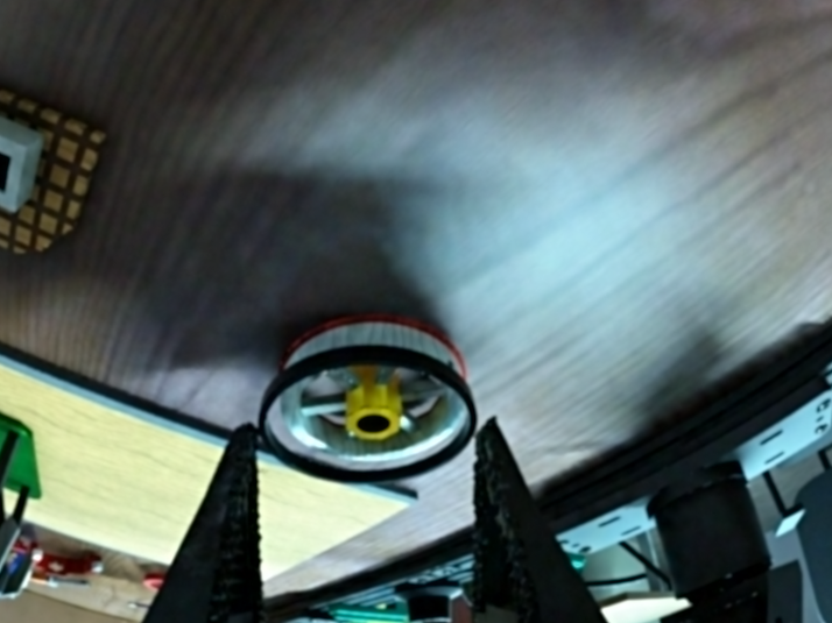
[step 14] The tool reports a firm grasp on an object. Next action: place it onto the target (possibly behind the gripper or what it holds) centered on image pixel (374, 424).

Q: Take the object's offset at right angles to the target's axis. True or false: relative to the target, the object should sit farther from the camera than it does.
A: True
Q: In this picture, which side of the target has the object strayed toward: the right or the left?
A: It has strayed toward the left.
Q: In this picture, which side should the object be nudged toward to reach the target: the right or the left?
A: It should be nudged toward the right.
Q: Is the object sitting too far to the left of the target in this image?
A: Yes
